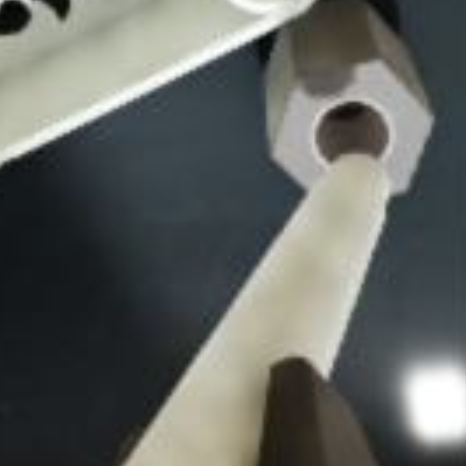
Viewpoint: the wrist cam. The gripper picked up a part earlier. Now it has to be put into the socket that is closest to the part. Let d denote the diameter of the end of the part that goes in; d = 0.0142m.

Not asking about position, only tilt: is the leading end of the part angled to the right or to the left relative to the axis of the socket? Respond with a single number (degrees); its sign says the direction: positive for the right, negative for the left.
10
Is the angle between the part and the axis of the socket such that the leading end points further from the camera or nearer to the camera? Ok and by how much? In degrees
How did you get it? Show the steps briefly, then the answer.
Leading end at [358, 184]
50 mm back along its center line: [318, 263]
If it were straight, that would be at [389, 322]
The difference has a component of 65.8 px nearer to the camera
At about 5.53 px/mm, that's 65.8 / 5.53 = 11.9 mm
Its tail end leans asin(11.9 / 50) = 14° that way, so its leading end points further from the camera
Final answer: Further, 14°
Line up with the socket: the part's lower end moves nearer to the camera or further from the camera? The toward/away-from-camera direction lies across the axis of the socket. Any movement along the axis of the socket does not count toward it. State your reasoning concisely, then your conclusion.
Leading end at [358, 184], socket at [352, 136]
Gap along the axis ≈ 18.3 mm
Pushed straight in, it lands at [349, 146]
Its miss has a component of 8.5 px further from the camera
Scale that way ≈ 4.44 px/mm
Offset = 8.5 / 4.44 = 1.9 mm
Final answer: Nearer
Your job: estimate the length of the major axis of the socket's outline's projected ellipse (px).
75 px
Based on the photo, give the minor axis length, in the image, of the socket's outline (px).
69 px
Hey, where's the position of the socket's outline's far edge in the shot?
[360, 170]
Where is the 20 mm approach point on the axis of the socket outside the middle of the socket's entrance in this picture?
[362, 177]
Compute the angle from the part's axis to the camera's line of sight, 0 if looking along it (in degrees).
16°
